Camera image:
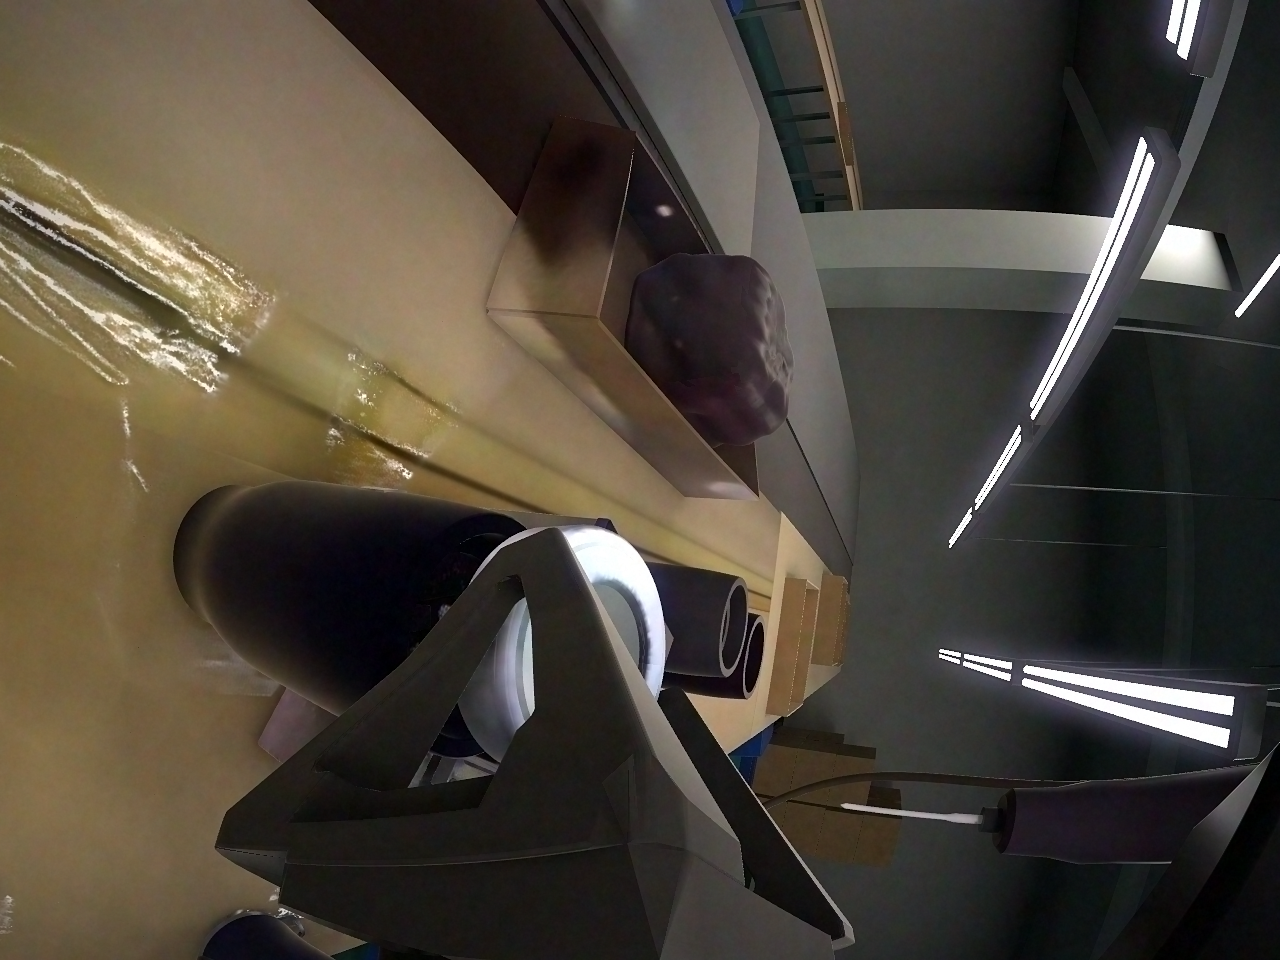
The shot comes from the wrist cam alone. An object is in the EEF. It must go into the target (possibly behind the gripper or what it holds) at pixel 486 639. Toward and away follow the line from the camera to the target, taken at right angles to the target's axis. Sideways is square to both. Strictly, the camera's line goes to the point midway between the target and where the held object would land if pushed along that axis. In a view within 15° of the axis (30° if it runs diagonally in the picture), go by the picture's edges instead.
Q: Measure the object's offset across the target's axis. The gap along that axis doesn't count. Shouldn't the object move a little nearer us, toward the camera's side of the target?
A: No

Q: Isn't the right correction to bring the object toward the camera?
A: No

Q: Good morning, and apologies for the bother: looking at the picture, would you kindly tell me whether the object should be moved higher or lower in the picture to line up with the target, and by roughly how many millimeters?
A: Lower, by 1 mm

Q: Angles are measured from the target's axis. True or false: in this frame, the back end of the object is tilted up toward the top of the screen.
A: True

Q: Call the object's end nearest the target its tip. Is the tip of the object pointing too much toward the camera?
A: No

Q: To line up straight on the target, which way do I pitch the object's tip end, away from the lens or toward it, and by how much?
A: Toward the lens, 11°

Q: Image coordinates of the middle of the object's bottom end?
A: (551, 651)

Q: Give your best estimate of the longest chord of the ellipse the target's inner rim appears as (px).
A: 209

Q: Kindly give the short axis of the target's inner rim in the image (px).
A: 133

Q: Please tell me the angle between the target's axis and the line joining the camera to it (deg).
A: 52

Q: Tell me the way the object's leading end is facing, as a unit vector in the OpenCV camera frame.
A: [-0.83, 0.10, 0.55]

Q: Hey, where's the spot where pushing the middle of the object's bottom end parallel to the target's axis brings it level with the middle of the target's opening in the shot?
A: (454, 626)
